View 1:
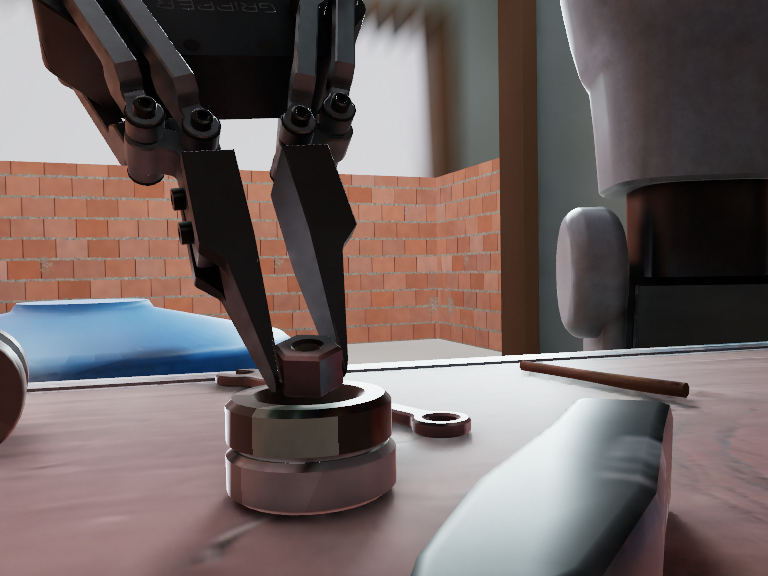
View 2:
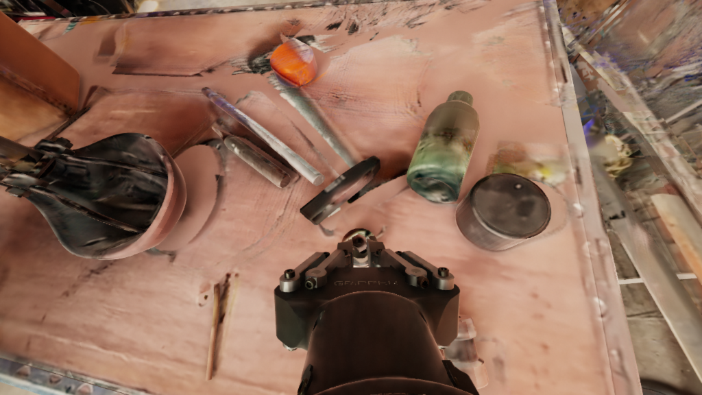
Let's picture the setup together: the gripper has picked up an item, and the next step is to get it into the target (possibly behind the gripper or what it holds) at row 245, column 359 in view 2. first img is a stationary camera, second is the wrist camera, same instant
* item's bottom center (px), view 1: (309, 385)
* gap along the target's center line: 1.9 mm
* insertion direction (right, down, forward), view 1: [0.02, 1.00, 0.03]
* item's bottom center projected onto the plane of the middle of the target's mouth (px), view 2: (359, 245)
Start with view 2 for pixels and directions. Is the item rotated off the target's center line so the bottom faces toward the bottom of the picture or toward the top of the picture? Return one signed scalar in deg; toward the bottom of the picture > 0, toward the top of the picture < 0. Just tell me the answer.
15
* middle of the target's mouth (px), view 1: (308, 393)
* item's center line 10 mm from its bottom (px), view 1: (307, 345)
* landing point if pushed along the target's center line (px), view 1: (309, 393)
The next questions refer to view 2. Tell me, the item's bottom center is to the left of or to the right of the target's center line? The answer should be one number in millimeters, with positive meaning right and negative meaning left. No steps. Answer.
-0.1
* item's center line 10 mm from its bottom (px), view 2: (359, 240)
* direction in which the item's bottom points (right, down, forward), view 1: [0.00, 0.95, 0.30]
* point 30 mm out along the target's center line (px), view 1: (306, 263)
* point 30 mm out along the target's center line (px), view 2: (356, 238)
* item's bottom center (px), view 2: (359, 245)
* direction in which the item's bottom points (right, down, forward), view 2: [0.01, 0.63, 0.77]
